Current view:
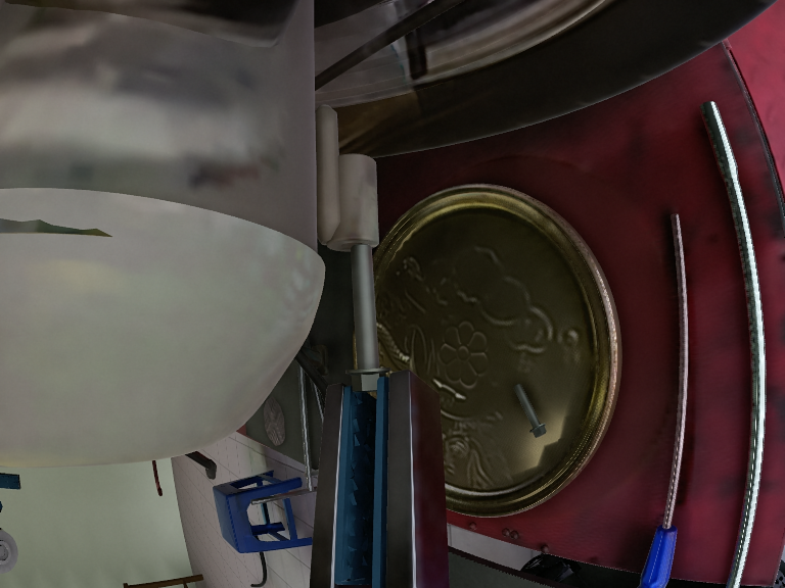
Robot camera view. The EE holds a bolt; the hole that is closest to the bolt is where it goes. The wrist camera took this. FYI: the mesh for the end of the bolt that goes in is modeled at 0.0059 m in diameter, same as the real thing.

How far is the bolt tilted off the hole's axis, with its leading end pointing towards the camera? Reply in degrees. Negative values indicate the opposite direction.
-5
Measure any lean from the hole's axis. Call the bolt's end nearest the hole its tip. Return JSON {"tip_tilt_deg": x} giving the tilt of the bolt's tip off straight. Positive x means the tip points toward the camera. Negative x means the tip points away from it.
{"tip_tilt_deg": -5}
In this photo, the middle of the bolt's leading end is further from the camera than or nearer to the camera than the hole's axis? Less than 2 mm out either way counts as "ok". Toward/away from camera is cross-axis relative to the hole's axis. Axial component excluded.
Nearer
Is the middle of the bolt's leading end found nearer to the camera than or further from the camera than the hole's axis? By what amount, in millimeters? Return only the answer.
Nearer, 2.8 mm
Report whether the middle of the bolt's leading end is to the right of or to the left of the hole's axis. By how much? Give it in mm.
Right, 2.3 mm
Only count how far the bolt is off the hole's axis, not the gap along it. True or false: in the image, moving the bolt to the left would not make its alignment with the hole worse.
True
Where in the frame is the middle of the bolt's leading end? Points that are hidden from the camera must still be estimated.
(361, 246)
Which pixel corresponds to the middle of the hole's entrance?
(352, 246)
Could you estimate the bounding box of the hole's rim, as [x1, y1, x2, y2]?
[341, 243, 364, 248]
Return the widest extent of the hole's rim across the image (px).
22 px
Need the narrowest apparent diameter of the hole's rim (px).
6 px
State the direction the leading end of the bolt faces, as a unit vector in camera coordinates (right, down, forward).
[-0.07, -0.98, 0.21]
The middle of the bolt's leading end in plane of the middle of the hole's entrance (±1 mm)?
Yes
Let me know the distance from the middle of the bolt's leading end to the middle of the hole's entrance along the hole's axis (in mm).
0.9 mm
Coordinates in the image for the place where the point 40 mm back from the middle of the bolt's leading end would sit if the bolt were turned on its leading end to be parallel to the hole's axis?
(368, 390)
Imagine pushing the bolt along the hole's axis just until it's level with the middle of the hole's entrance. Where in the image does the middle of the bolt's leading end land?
(360, 243)
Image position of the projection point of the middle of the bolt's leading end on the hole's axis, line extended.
(353, 249)
